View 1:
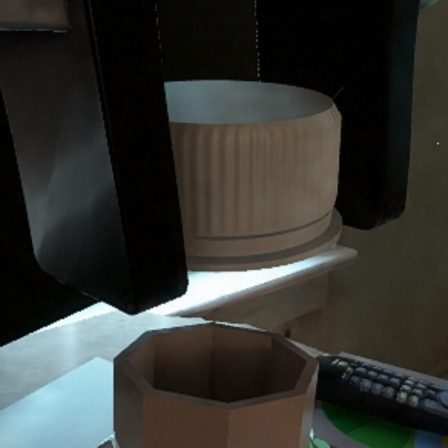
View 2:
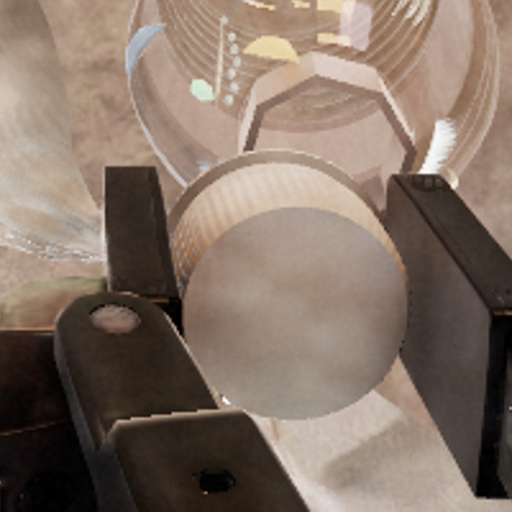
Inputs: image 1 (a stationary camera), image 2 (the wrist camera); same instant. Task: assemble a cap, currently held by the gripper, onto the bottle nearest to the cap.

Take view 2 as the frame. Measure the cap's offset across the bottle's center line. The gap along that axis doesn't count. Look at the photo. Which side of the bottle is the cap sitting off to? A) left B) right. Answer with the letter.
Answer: A
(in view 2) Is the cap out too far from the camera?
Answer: Yes
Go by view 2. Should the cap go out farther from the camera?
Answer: No
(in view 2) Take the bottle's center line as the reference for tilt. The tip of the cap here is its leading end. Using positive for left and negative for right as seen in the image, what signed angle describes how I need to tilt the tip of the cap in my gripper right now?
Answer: -9°
